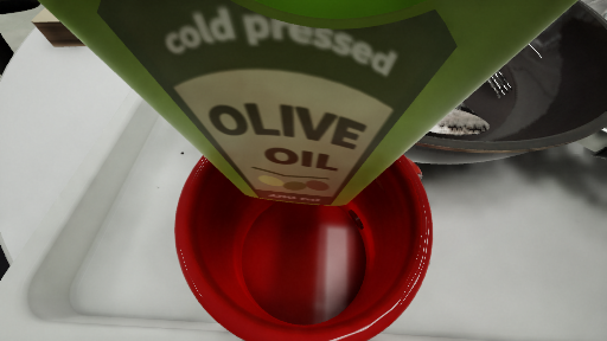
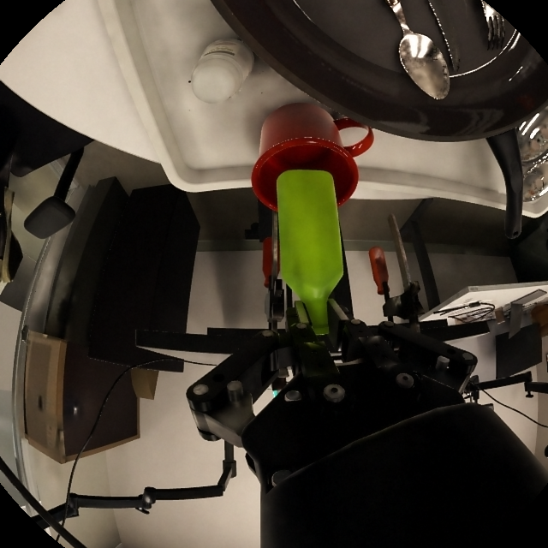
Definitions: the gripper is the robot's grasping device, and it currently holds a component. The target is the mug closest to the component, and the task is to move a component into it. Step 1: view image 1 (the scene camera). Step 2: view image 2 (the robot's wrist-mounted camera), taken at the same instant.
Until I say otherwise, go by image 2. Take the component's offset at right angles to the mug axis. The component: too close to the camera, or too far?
Too close
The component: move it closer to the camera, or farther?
Farther
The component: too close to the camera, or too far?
Too close
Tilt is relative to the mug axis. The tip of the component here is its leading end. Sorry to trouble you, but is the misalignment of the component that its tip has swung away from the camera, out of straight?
No
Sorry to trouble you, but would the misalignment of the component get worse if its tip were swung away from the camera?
No
